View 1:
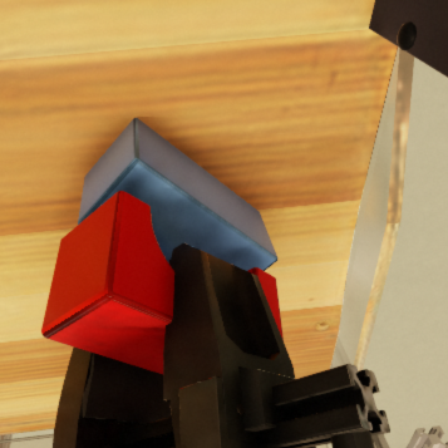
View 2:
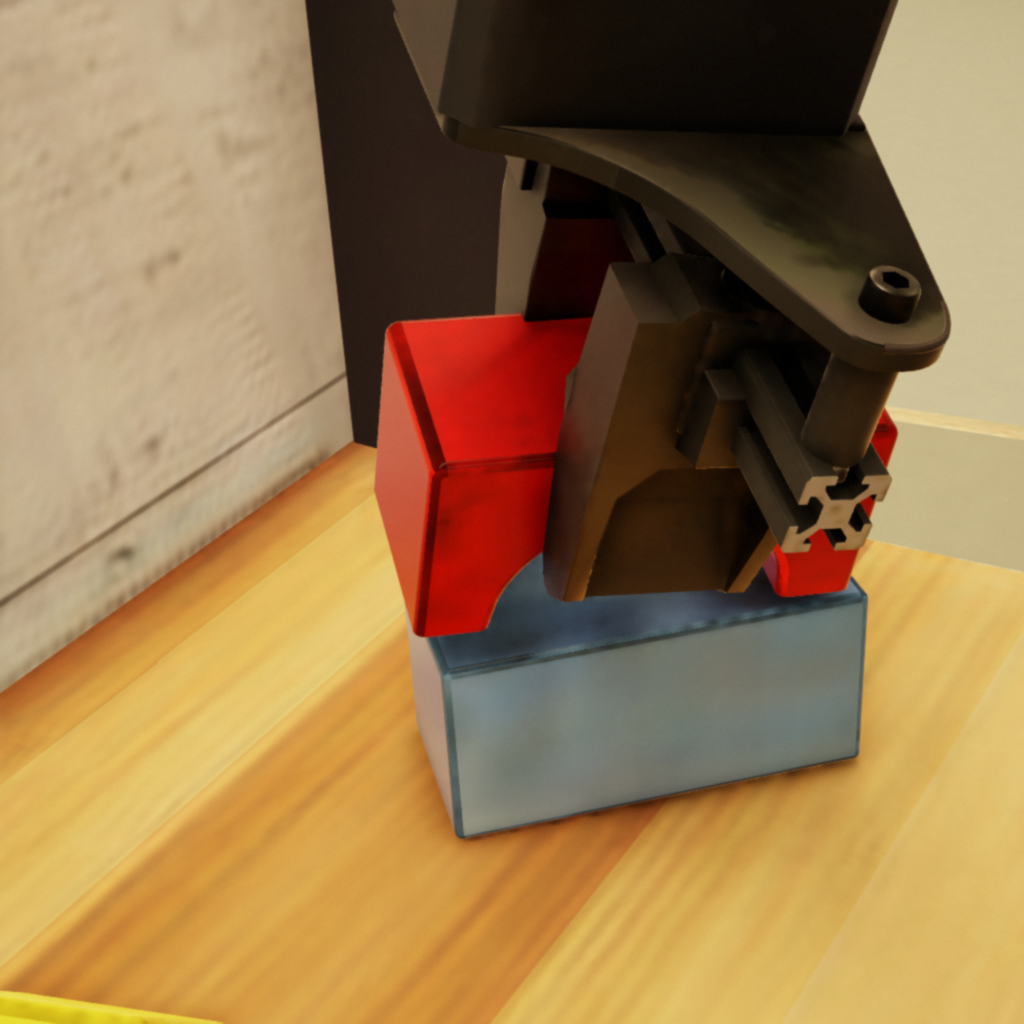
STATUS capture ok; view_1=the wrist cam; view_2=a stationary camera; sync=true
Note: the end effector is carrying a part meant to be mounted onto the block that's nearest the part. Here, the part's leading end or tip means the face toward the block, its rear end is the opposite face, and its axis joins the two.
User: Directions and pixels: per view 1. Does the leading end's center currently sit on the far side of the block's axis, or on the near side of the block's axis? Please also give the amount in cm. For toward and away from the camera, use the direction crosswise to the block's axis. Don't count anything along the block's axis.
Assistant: 0.1 cm to the near side
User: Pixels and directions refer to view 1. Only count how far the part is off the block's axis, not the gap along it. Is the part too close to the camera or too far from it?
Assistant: Too close
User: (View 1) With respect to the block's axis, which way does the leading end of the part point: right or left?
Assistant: Right
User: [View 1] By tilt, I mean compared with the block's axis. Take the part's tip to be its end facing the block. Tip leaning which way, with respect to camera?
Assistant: Toward the camera.
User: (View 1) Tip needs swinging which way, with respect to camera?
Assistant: Away from the camera.
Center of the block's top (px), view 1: (184, 244)
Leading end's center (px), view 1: (174, 260)
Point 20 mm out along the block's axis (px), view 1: (191, 289)
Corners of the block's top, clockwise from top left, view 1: (136, 156), (281, 260), (220, 309), (74, 226)
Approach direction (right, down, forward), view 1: [-0.10, -0.63, 0.77]
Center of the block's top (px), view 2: (629, 579)
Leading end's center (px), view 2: (608, 538)
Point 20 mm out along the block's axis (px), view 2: (626, 454)
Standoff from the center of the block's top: 0.8 cm
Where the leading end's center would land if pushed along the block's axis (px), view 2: (610, 590)
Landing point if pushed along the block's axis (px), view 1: (172, 242)
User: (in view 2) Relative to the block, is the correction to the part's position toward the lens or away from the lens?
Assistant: Away from the lens
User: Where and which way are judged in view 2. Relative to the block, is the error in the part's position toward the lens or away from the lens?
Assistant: Toward the lens
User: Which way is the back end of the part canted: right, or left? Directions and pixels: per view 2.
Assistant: It's canted right.
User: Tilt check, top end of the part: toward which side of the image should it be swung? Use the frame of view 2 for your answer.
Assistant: Left
